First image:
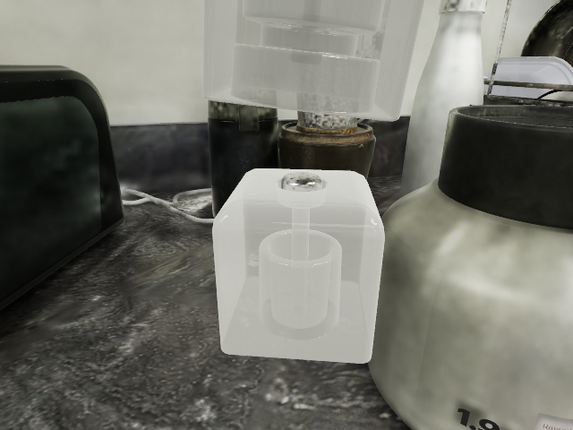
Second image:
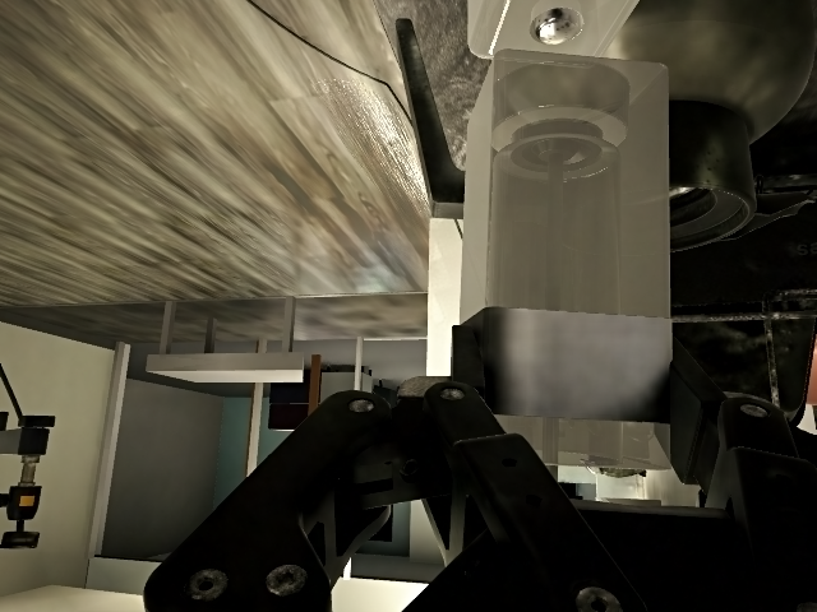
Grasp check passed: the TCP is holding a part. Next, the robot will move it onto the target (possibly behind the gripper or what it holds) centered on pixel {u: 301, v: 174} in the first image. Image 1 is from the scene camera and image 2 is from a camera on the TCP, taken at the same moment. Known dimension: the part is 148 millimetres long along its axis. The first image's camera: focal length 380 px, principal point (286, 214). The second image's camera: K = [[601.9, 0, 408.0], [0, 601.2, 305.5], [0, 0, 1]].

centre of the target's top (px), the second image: (556, 35)
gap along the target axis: 22.2 mm
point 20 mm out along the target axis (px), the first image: (303, 107)
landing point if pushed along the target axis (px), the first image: (300, 174)
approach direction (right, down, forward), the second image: [0.03, -0.97, 0.25]
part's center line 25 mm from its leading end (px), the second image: (555, 177)
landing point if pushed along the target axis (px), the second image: (554, 33)
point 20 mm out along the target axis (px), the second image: (558, 92)
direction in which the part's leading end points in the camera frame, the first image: [-0.11, 0.91, 0.40]
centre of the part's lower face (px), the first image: (301, 100)

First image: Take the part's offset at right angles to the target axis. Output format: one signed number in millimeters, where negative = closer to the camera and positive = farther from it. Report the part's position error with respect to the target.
-0.7
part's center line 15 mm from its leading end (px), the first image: (308, 43)
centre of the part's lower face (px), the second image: (557, 97)

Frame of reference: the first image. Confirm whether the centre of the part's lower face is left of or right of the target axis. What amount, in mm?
0.5 mm left

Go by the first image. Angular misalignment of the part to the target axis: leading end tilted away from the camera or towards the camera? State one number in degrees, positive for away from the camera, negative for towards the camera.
1
